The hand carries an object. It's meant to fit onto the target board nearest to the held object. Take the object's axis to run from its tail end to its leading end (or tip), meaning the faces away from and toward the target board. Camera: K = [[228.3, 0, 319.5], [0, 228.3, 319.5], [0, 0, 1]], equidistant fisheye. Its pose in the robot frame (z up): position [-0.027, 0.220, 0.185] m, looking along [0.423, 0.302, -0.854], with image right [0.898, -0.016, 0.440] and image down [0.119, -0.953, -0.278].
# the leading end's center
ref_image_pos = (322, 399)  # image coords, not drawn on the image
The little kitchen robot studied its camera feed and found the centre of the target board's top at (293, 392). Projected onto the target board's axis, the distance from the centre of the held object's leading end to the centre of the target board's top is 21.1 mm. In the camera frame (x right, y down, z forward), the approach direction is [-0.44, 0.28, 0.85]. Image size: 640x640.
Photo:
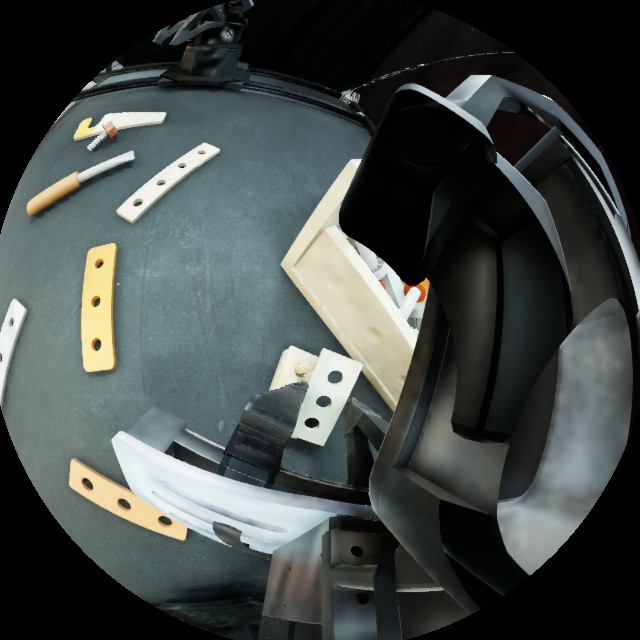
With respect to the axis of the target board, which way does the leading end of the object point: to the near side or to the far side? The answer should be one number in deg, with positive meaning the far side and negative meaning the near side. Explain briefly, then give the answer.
Leading end at (322, 399)
10 mm back along its center line: (323, 405)
If it were straight, that would be at (329, 400)
The difference has a component of 4.4 px to the near side
At about 1.31 px/mm, that's 4.4 / 1.31 = 3.4 mm
Its tail end leans asin(3.4 / 10) = 20° that way, so its leading end points to the far side
Answer: 20
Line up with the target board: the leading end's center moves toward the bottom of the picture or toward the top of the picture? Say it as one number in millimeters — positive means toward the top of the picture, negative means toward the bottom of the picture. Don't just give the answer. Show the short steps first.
Leading end at (322, 399), target board at (293, 392)
Gap along the axis ≈ 21.1 mm
Pushed straight on, it lands at (311, 399)
Its miss has a component of 5.0 px toward the bottom of the picture
Scale that way ≈ 1.25 px/mm
Offset = 5.0 / 1.25 = 4.0 mm
Answer: 4.0
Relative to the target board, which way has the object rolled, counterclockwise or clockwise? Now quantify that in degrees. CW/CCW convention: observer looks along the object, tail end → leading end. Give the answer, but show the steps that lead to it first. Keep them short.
Across its leading end, its midline runs from (303, 392) to (342, 406)
Matched to the target board, that would run from (303, 392) to (341, 407)
So it's rolled about 2° counterclockwise
Answer: counterclockwise, 2 deg
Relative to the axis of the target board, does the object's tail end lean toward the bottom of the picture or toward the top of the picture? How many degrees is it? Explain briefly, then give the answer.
Leading end at (322, 399)
10 mm back along its center line: (323, 405)
If it were straight, that would be at (329, 400)
The difference has a component of 5.7 px toward the bottom of the picture
At about 1.44 px/mm, that's 5.7 / 1.44 = 4.0 mm
Its tail end leans asin(4.0 / 10) = 24° that way, so its leading end points toward the top of the picture
Answer: down, 24 deg
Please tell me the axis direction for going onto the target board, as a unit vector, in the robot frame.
[0.00, 0.00, -1.00]
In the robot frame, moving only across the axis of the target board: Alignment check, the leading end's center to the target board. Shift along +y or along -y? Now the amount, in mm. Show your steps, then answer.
Move toward the bottom of the picture ≈ -4.0 mm, along [-0.07, -1.00, 0.00]
Move to the far side ≈ -15.2 mm, along [1.00, -0.07, 0.00]
y: -4.0 × -1.0 + -15.2 × -0.07 = 5.1 mm
Answer: +y, 5.1 mm
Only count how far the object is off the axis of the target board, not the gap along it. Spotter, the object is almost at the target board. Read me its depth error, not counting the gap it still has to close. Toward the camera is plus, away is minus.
-15.2 mm
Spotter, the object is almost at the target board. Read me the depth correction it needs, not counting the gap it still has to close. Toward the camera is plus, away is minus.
+15.2 mm
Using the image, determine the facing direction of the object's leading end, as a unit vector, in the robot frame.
[0.36, 0.37, -0.85]
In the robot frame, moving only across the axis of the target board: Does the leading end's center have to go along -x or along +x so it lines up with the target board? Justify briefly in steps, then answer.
Move toward the bottom of the picture ≈ -4.0 mm, along [-0.07, -1.00, 0.00]
Move to the far side ≈ -15.2 mm, along [1.00, -0.07, 0.00]
x: -4.0 × -0.07 + -15.2 × 1.0 = -14.9 mm
Answer: -x
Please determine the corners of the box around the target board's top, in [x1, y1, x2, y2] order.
[260, 344, 323, 440]
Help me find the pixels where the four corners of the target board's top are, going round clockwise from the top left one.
(291, 344), (323, 359), (296, 440), (260, 429)
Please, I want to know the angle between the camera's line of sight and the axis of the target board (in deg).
20 deg
